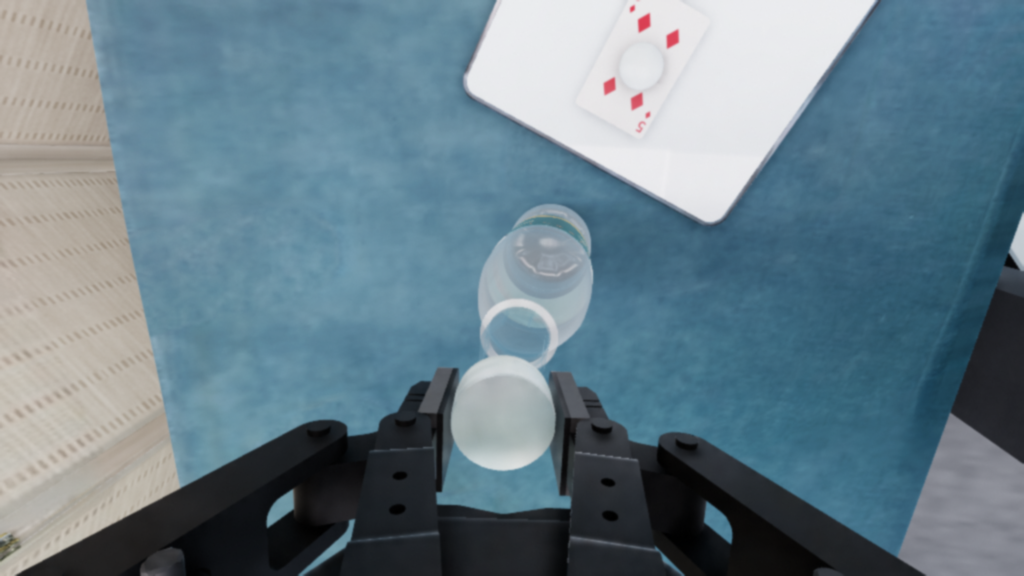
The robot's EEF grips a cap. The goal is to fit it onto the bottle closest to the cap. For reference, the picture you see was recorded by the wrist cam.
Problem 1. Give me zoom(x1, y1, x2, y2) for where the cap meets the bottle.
zoom(410, 300, 610, 500)
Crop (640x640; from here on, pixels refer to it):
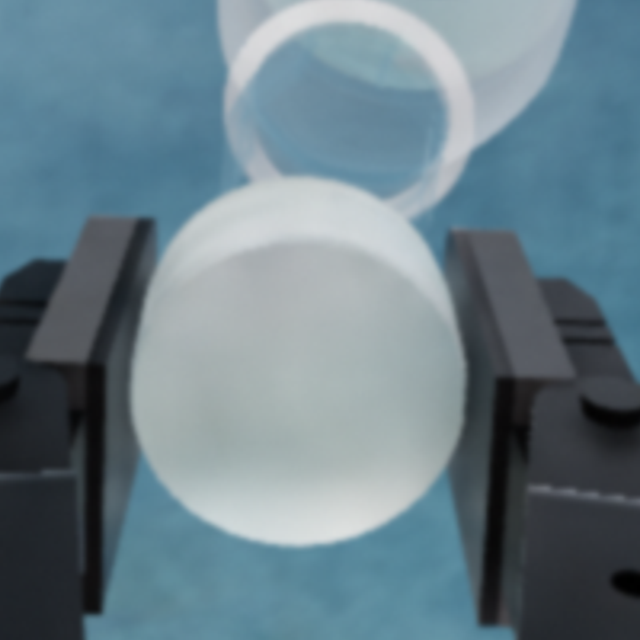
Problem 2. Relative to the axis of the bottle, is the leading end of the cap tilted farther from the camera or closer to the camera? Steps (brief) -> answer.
Leading end at (298, 316)
10 mm back along its center line: (298, 363)
If it were straight, that would be at (280, 369)
The difference has a component of 10.0 px closer to the camera
At about 9.08 px/mm, that's 10.0 / 9.08 = 1.1 mm
Its tail end leans asin(1.1 / 10) = 6° that way, so its leading end points farther from the camera
Answer: farther
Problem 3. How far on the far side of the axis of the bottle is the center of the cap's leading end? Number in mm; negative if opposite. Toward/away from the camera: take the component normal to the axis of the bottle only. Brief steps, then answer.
Leading end at (298, 316), bottle at (327, 174)
Gap along the axis ≈ 17.8 mm
Pushed straight on, it lands at (324, 237)
Its miss has a component of 60.4 px farther from the camera
Scale that way ≈ 7.99 px/mm
Offset = 60.4 / 7.99 = 7.6 mm
Answer: 7.6
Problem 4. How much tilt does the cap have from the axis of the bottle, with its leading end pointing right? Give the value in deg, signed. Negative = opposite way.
-8
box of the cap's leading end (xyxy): [149, 176, 446, 451]
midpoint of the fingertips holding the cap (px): (297, 336)
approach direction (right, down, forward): [0.15, -0.27, 0.95]
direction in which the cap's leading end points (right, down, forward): [-0.02, -0.22, 0.98]
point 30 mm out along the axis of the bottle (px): (279, 307)
